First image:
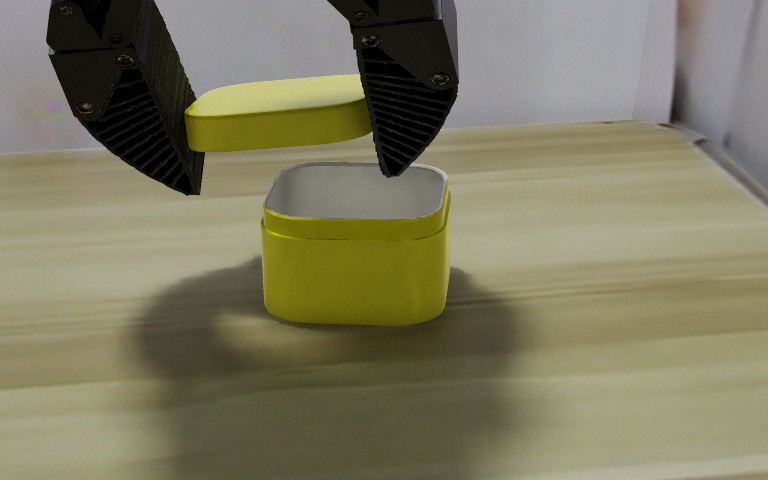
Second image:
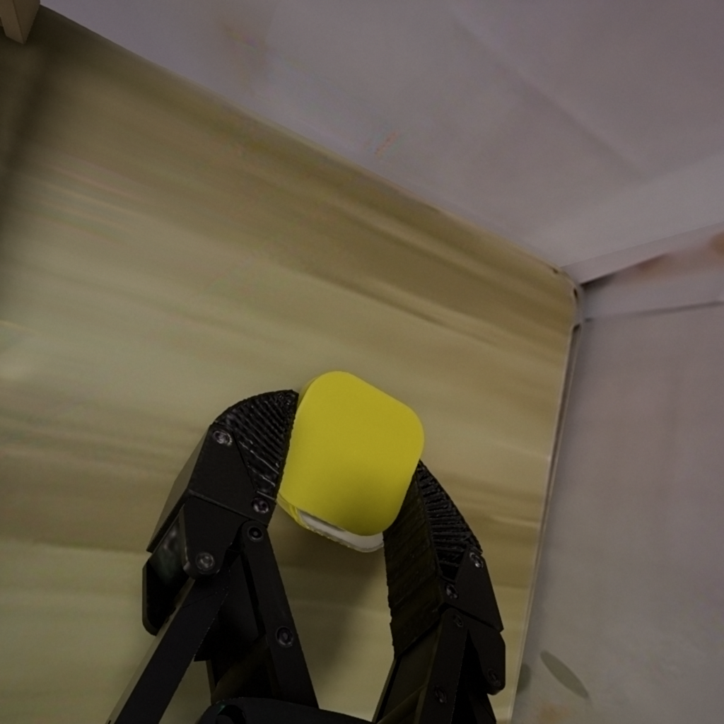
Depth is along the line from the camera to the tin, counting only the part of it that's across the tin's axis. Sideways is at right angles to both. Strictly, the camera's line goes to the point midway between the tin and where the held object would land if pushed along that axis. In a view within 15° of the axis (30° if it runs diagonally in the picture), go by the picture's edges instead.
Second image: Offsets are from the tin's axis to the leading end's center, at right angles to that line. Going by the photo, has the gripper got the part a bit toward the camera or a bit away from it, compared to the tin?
A bit toward the camera, 22 mm.
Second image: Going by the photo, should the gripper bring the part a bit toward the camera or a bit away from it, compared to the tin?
A bit away from the camera, 22 mm.
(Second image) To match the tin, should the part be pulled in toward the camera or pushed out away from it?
Pushed out
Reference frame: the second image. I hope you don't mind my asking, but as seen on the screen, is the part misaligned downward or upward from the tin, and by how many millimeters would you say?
Upward, 10 mm
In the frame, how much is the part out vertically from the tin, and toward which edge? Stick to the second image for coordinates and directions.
10 mm, toward the top edge
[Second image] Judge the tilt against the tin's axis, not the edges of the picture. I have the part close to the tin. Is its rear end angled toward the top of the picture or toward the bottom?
Top
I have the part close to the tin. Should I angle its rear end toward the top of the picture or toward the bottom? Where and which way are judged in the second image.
Bottom
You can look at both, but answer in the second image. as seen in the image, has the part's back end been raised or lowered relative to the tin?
it's been raised.
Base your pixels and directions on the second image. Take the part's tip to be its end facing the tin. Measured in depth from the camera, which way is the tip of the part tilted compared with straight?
Away from the camera
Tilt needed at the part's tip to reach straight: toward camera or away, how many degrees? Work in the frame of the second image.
Toward, 5.4°
